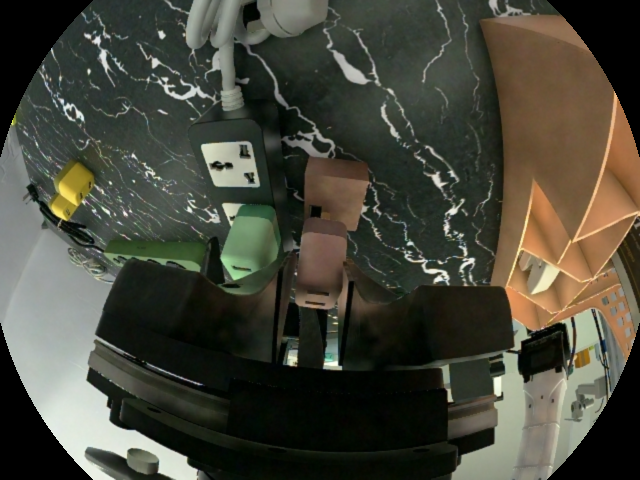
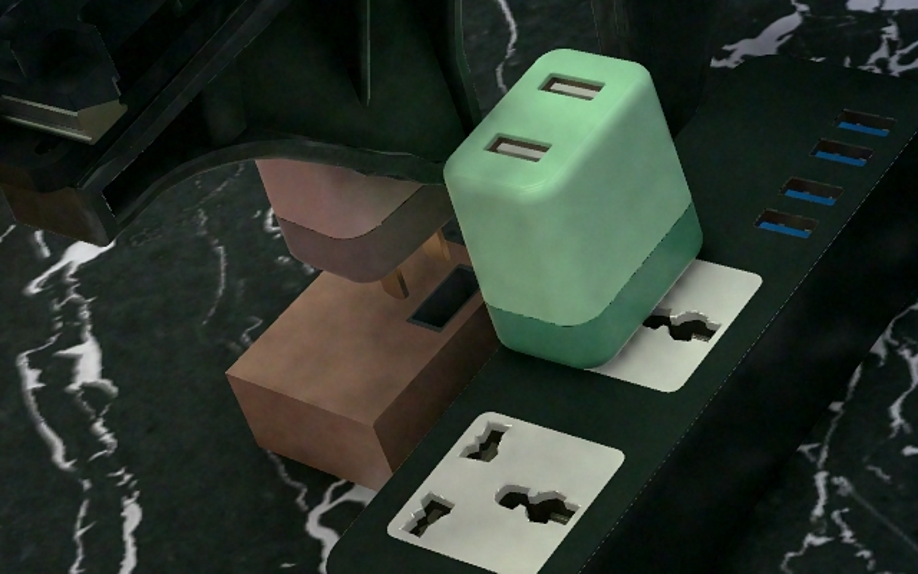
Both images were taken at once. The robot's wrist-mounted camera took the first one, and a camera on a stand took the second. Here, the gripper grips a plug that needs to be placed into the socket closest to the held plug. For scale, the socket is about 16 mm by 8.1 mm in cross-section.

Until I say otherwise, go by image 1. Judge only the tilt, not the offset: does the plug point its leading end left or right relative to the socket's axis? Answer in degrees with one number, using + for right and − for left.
-1
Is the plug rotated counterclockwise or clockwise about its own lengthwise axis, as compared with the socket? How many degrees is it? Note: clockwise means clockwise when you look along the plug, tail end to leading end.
4 degrees clockwise
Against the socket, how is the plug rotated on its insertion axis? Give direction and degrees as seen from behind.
Clockwise 4°
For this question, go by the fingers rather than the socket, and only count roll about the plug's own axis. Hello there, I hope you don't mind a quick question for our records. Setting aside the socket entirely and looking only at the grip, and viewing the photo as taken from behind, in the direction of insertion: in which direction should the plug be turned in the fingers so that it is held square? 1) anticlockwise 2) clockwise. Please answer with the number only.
1
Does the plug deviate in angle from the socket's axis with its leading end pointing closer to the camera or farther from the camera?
Closer
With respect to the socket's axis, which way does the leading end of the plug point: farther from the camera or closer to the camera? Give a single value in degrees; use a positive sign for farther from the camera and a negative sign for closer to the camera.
-2
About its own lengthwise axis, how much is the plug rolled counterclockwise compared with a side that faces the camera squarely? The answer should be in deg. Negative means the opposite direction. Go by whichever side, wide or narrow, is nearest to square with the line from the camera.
-4
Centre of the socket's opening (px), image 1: (315, 214)
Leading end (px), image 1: (324, 218)
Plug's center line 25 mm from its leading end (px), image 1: (321, 247)
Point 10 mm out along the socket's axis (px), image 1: (313, 224)
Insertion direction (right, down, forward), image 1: [0.10, -0.79, 0.60]
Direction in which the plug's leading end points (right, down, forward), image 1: [0.09, -0.81, 0.58]
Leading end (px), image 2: (418, 277)
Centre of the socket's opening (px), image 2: (449, 297)
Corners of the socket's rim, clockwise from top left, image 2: (458, 267), (488, 276), (441, 328), (410, 318)
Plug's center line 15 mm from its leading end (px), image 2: (398, 220)
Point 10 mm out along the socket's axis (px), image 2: (436, 261)
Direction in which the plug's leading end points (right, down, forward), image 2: [0.27, 0.75, 0.60]
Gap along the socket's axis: 3 mm
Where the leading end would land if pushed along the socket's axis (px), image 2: (423, 288)
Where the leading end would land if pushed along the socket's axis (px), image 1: (324, 215)
